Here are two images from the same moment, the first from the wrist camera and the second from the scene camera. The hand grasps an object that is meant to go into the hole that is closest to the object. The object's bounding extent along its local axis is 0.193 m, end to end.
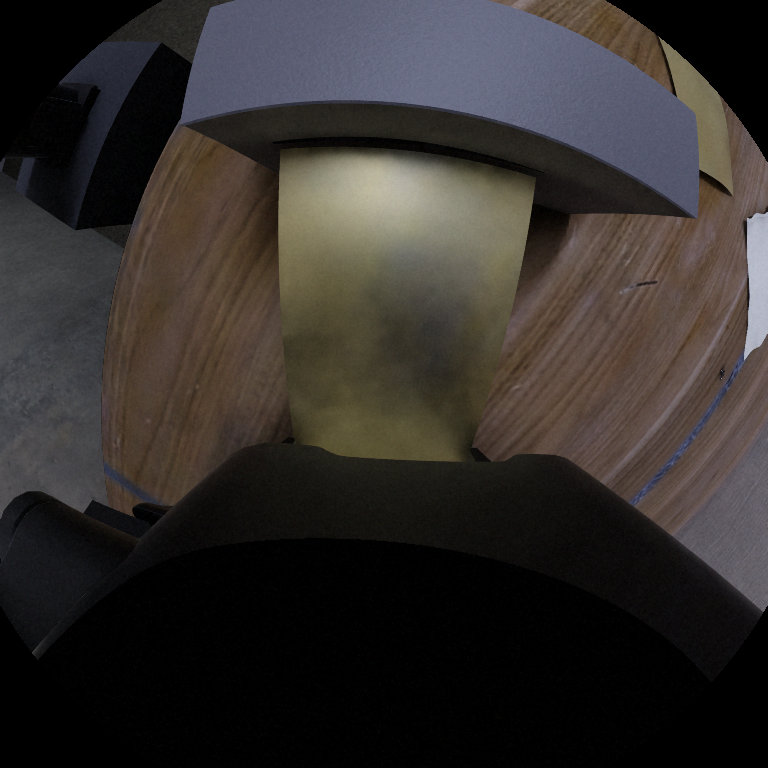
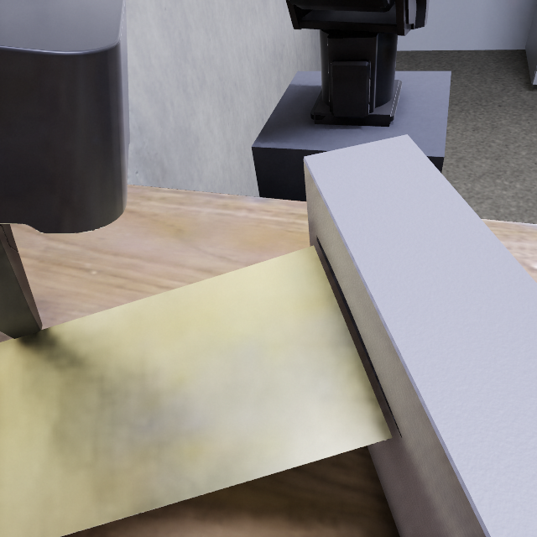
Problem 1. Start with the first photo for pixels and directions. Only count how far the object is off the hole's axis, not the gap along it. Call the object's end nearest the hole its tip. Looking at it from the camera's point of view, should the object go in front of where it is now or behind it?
front

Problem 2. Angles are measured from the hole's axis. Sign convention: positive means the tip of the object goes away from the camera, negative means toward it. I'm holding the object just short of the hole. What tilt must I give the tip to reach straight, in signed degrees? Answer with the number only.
6

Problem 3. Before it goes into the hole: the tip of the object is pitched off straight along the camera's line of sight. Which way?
Toward the lens
